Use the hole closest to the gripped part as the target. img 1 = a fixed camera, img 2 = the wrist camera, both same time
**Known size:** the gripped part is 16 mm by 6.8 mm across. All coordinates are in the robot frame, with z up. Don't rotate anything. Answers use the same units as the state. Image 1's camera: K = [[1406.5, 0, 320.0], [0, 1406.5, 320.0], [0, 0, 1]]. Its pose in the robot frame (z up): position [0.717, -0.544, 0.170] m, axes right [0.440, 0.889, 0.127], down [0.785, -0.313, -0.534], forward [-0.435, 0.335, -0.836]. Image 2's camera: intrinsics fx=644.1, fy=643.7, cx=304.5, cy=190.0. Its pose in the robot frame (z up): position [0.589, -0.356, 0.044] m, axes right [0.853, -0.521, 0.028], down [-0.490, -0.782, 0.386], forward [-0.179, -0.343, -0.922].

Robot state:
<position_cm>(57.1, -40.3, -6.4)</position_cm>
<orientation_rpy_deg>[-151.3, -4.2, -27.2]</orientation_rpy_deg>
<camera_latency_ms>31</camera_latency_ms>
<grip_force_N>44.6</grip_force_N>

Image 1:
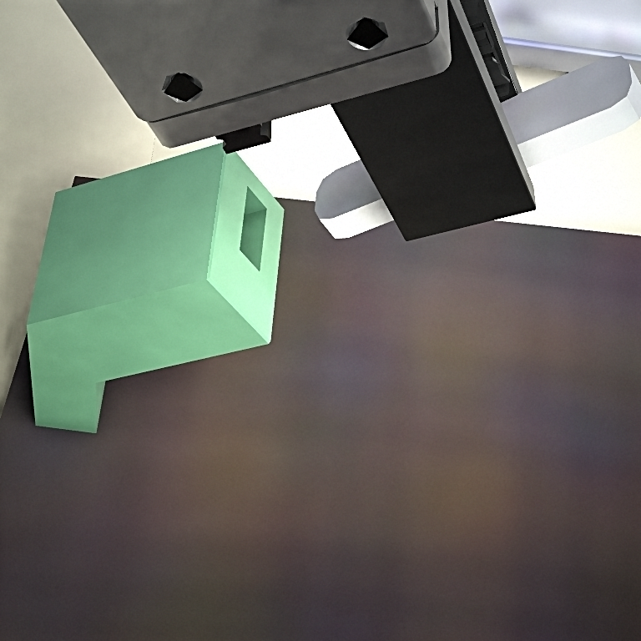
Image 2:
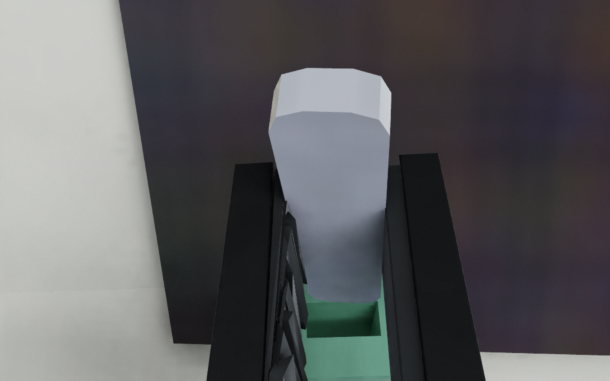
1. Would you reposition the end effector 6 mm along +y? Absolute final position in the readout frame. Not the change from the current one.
(57.1, -39.7, -6.4)
